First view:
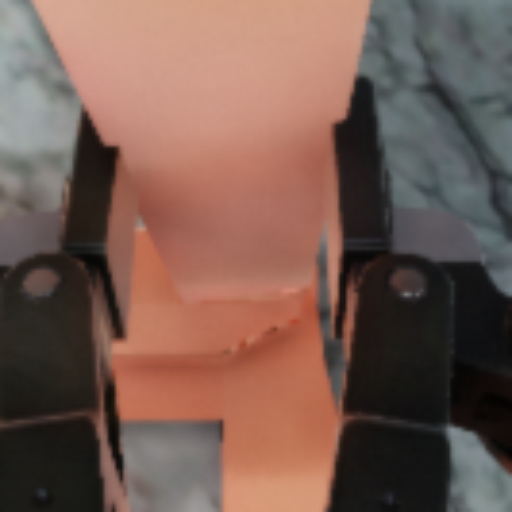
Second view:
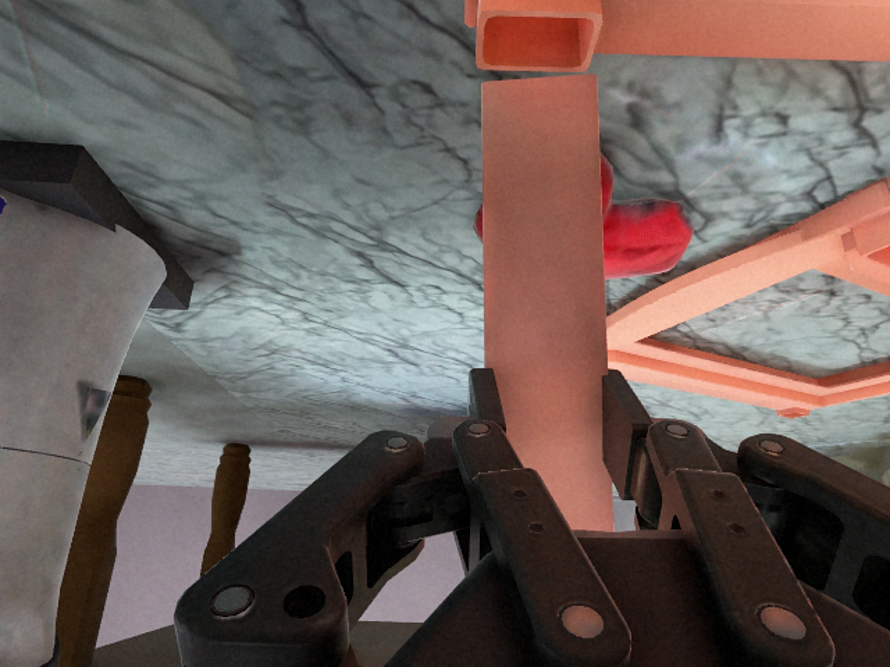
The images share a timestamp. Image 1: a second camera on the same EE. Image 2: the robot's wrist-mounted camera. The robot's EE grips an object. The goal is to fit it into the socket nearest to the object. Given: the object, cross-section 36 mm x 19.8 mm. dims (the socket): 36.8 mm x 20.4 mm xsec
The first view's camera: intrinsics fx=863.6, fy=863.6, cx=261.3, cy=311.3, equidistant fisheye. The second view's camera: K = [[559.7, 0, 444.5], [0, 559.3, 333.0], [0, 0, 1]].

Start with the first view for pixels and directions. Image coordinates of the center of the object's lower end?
[242, 260]
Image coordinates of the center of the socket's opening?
[241, 261]
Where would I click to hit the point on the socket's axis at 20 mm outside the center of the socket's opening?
[241, 261]
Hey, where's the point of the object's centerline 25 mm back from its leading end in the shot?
[239, 236]
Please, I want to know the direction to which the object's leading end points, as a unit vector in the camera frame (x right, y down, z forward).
[0.01, 0.18, 0.98]
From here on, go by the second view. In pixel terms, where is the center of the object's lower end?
[537, 94]
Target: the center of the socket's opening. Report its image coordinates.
[536, 42]
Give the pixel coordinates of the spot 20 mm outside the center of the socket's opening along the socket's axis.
[538, 88]
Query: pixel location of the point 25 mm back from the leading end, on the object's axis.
[539, 167]
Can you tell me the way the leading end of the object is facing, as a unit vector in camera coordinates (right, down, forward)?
[0.00, -0.99, 0.12]
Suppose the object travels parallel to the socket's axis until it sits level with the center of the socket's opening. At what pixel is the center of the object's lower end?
[535, 43]
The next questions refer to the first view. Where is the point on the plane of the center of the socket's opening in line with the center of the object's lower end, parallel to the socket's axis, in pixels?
[241, 259]
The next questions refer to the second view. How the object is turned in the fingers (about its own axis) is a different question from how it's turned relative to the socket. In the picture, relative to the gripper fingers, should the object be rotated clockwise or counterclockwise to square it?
It should be rotated clockwise.
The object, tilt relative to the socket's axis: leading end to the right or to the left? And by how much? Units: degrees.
1 deg right
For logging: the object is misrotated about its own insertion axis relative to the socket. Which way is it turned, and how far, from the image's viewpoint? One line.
counterclockwise 7 degrees
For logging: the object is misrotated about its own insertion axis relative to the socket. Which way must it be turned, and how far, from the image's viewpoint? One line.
clockwise 7 degrees
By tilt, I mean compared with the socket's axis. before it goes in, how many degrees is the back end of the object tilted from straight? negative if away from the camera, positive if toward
-15°
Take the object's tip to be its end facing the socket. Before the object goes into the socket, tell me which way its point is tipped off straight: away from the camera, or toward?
Toward
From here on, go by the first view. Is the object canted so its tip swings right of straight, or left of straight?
Right
